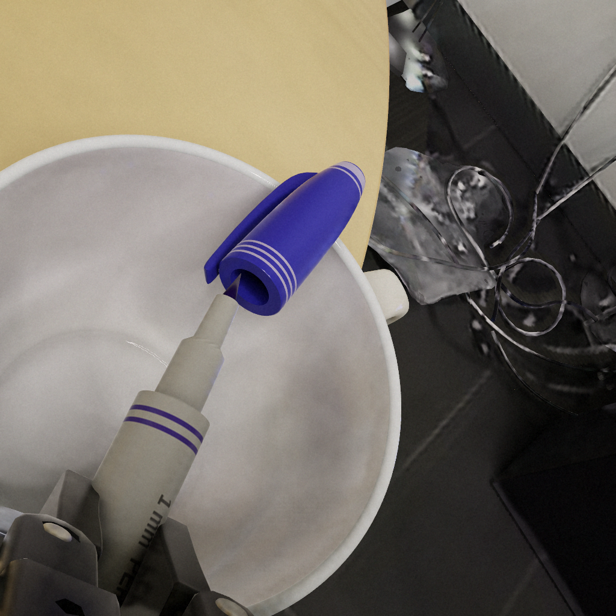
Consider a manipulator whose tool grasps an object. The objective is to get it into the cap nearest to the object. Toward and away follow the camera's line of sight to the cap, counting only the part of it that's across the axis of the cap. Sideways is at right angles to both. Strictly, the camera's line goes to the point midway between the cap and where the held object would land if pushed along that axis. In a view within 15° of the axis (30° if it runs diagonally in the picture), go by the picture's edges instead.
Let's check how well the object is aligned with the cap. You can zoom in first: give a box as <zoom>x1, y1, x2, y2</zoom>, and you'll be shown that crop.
<zoom>140, 150, 350, 360</zoom>
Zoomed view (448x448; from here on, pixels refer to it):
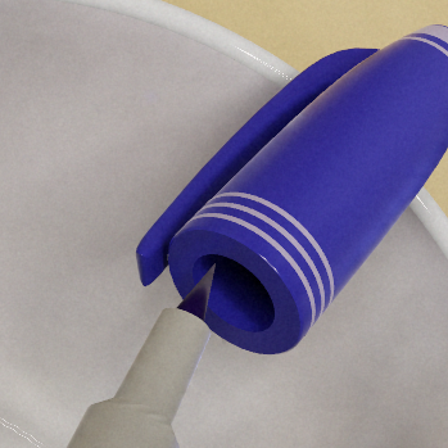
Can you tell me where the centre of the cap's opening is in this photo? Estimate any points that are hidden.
(233, 293)
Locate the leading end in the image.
(216, 261)
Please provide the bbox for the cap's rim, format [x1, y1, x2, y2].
[192, 254, 274, 331]
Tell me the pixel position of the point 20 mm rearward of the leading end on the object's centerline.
(137, 422)
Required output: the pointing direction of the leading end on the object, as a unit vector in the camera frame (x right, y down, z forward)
[0.35, -0.82, 0.46]
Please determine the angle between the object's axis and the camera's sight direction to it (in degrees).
62 deg
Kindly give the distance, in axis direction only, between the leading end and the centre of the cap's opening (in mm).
4.3 mm
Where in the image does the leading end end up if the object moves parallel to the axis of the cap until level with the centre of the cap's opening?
(239, 237)
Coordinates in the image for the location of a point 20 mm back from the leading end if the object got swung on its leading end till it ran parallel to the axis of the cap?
(99, 386)
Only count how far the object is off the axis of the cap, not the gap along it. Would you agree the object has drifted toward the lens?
Yes
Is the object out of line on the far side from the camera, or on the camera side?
On the camera side, 8.8 mm.
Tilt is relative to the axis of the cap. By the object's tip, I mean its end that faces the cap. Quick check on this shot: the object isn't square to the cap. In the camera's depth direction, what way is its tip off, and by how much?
Toward the camera, 5°
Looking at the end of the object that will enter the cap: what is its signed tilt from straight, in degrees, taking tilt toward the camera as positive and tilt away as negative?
5°
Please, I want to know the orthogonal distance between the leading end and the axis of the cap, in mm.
9.5 mm
